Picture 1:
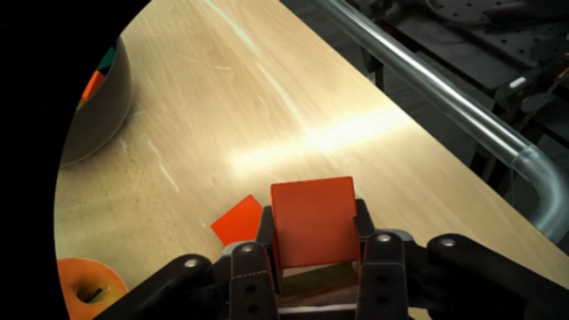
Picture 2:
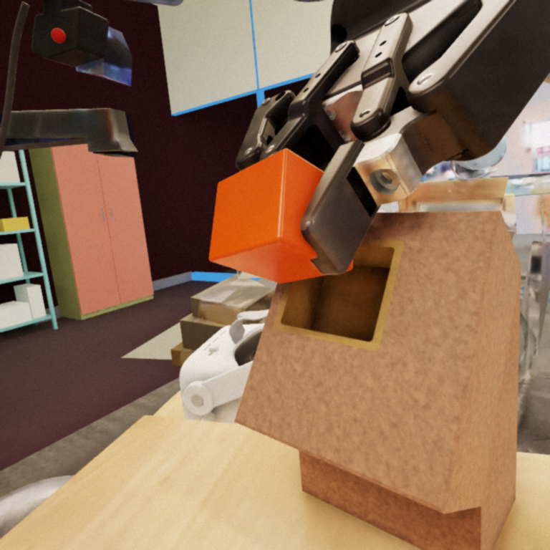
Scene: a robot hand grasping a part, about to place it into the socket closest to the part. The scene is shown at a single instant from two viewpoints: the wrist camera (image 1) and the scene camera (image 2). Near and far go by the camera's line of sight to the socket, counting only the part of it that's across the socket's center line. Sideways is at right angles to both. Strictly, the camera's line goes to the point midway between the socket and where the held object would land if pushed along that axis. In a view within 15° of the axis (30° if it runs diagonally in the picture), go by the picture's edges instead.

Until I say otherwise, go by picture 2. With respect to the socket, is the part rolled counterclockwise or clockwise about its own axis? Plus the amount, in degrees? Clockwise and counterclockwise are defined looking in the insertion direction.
Counterclockwise, 11°

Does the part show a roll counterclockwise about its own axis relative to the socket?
Yes

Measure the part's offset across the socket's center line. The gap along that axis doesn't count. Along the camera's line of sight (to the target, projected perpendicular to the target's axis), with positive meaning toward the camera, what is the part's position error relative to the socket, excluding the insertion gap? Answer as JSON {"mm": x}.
{"mm": -11}

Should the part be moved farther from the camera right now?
No

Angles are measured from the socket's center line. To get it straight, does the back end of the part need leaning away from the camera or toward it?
Toward the camera

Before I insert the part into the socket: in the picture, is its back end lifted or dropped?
Dropped

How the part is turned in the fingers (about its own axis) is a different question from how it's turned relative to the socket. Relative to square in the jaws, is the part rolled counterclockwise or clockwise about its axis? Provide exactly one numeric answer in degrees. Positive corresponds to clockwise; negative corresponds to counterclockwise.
-8

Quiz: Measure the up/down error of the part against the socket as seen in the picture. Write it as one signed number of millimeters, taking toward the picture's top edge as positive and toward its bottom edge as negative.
+9 mm

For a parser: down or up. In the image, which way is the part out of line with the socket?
up

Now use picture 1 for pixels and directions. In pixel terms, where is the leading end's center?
[317, 261]

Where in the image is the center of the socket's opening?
[312, 279]

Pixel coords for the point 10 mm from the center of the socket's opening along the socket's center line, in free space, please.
[306, 257]

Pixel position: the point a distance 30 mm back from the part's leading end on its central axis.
[308, 189]

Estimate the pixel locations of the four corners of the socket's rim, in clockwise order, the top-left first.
[277, 278], [351, 260], [355, 280], [267, 302]

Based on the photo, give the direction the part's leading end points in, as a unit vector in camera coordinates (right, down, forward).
[0.11, 0.98, -0.14]

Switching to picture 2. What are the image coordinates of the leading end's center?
[316, 240]

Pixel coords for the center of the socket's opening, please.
[334, 287]

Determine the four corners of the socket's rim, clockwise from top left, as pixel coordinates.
[304, 243], [395, 247], [371, 342], [279, 324]

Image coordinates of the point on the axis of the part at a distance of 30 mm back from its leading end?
[251, 210]

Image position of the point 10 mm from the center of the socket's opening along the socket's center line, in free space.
[320, 277]

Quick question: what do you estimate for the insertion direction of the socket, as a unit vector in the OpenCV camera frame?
[0.58, 0.36, 0.73]

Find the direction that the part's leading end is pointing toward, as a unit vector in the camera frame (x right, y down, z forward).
[0.72, 0.24, 0.65]

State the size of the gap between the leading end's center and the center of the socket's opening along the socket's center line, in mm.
10 mm

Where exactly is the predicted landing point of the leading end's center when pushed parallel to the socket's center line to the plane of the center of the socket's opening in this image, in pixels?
[330, 252]

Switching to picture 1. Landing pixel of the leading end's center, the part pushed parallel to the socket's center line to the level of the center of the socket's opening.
[323, 286]

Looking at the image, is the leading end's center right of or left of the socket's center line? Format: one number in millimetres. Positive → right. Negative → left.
4

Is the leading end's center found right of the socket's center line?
Yes
